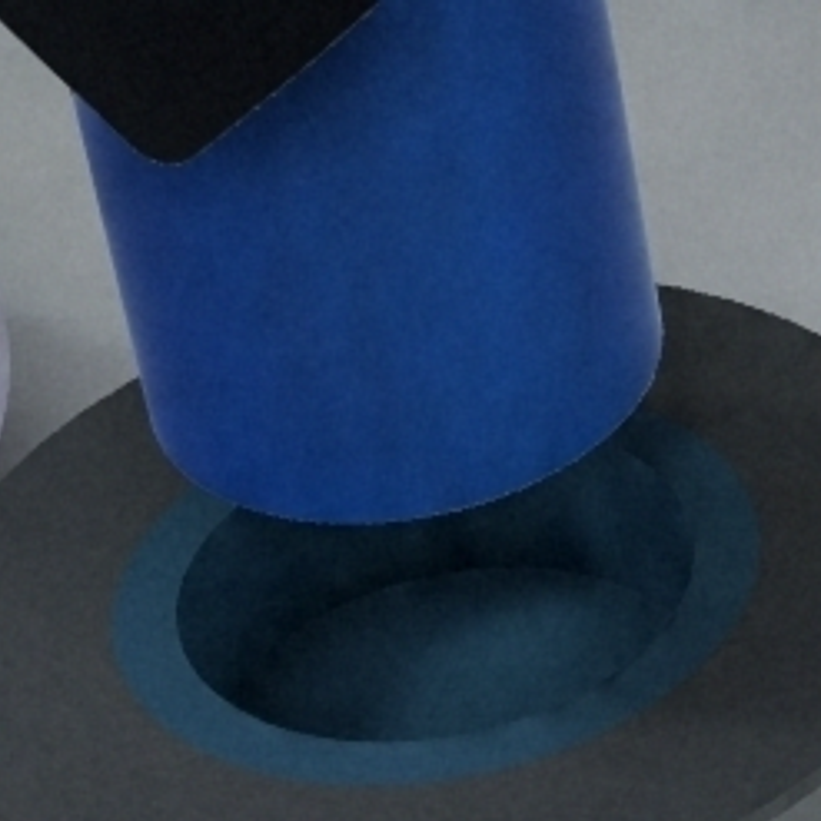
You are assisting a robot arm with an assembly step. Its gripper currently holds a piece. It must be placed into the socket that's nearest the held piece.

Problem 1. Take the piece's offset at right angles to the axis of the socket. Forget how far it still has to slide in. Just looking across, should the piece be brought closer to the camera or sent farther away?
closer
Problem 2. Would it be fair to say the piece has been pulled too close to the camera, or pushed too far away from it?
pushed
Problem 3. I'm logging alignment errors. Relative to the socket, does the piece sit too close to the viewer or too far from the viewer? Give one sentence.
It sits too far from the viewer.
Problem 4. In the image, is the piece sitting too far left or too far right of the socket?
Right
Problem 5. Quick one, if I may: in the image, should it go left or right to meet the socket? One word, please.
left
